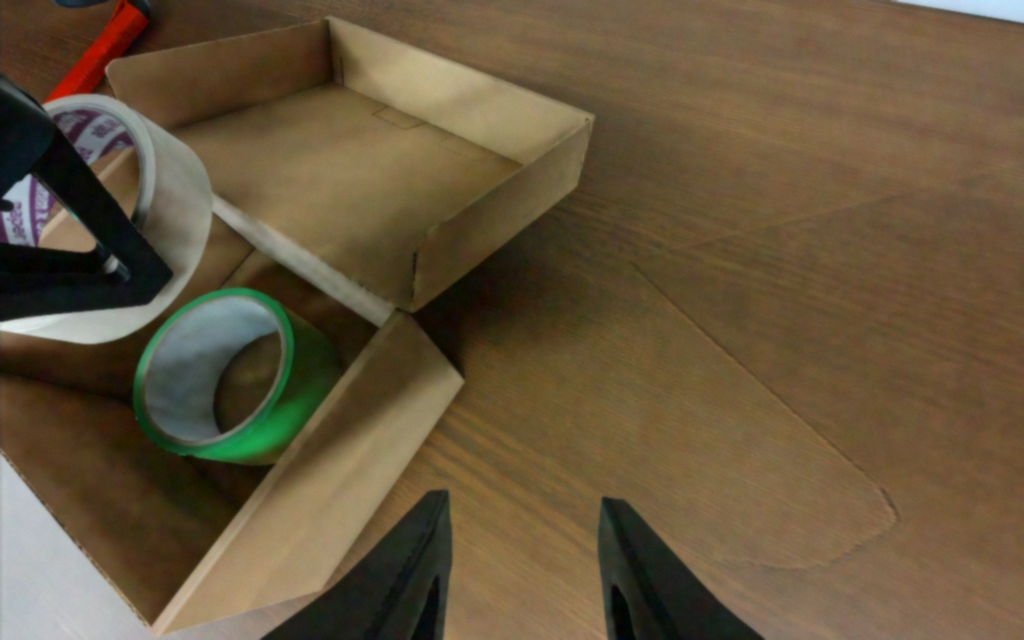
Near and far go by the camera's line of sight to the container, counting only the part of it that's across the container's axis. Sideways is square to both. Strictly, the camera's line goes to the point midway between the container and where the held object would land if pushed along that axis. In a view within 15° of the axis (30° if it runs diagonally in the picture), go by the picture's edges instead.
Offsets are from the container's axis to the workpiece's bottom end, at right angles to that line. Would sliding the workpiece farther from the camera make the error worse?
Yes

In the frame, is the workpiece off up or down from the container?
up

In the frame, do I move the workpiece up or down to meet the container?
down

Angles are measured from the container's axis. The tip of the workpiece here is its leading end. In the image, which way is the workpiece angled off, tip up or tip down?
Tip up

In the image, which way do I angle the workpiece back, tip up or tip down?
Tip down
